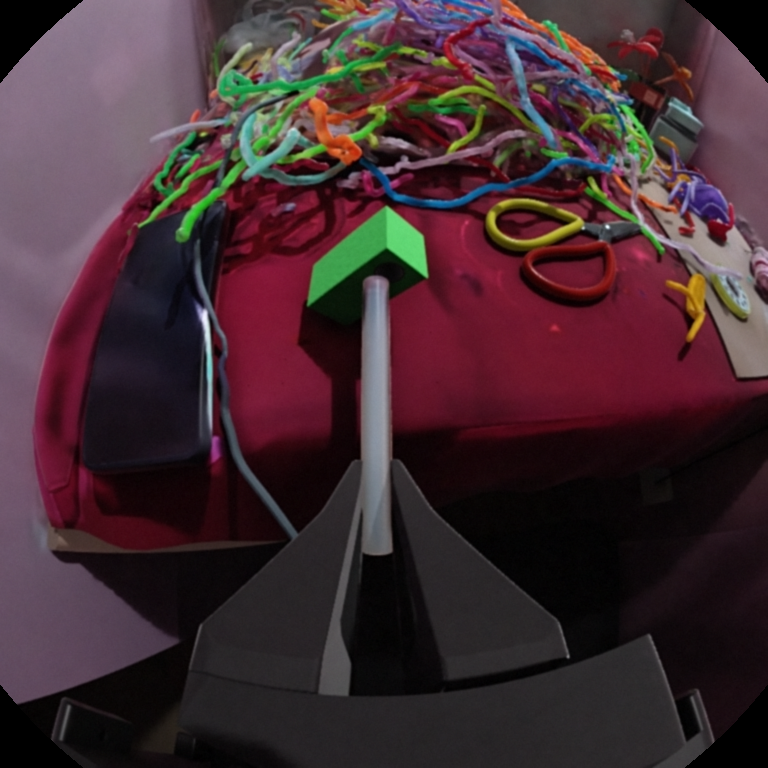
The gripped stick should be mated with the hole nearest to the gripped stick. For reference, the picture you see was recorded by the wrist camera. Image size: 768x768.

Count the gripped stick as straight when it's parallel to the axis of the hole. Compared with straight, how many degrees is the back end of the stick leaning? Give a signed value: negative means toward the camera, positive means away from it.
+7°
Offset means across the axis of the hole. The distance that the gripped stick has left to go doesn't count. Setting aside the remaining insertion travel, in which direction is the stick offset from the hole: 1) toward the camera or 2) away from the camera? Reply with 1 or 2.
2
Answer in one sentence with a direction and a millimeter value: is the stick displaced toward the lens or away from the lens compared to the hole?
It is displaced 1.7 mm away from the lens.
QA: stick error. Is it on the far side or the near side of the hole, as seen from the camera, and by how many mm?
Far side, 1.7 mm
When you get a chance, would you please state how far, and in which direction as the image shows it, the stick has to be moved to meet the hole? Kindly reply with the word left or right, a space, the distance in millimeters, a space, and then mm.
right 5.2 mm
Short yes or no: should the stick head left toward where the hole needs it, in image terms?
No
